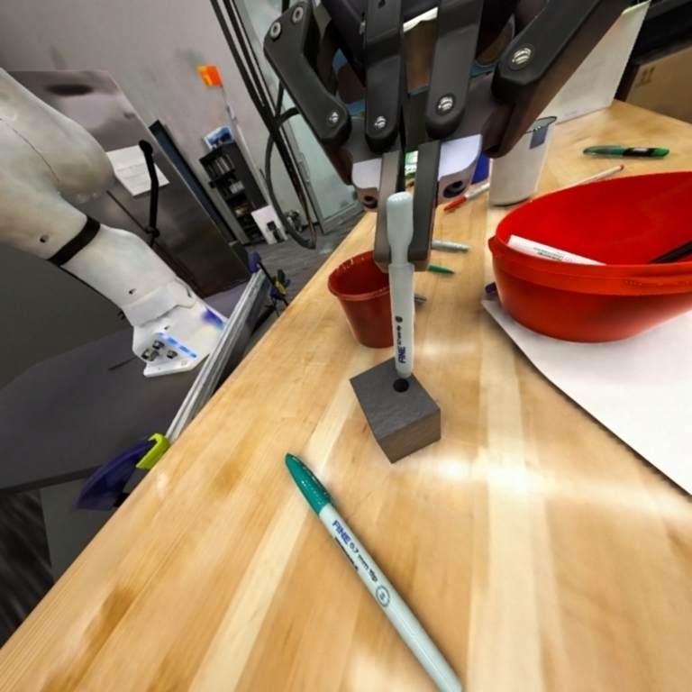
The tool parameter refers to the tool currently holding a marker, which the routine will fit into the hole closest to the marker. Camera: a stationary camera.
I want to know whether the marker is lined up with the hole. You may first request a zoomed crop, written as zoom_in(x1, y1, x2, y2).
zoom_in(350, 330, 450, 430)
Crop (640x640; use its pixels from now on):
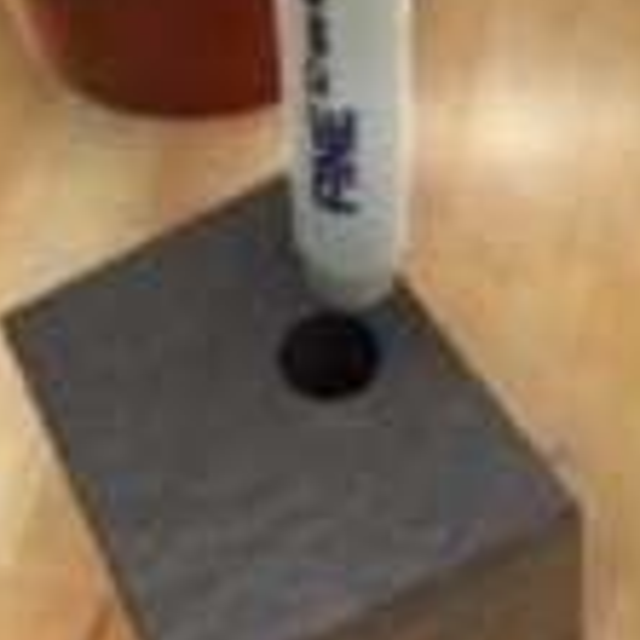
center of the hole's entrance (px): [329, 355]
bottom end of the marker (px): [352, 313]
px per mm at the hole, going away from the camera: 8.1
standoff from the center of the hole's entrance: 1.4 mm
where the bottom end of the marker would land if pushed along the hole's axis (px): [353, 320]

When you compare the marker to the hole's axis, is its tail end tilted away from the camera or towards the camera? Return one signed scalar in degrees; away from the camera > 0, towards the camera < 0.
-1

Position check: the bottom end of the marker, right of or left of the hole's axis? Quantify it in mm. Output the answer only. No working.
right, 3.4 mm

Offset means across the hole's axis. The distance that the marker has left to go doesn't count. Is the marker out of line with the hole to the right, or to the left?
right

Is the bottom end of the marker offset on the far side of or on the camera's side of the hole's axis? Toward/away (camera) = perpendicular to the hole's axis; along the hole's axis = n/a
far side

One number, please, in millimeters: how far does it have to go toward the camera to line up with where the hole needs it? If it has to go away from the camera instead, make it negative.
+3.8 mm
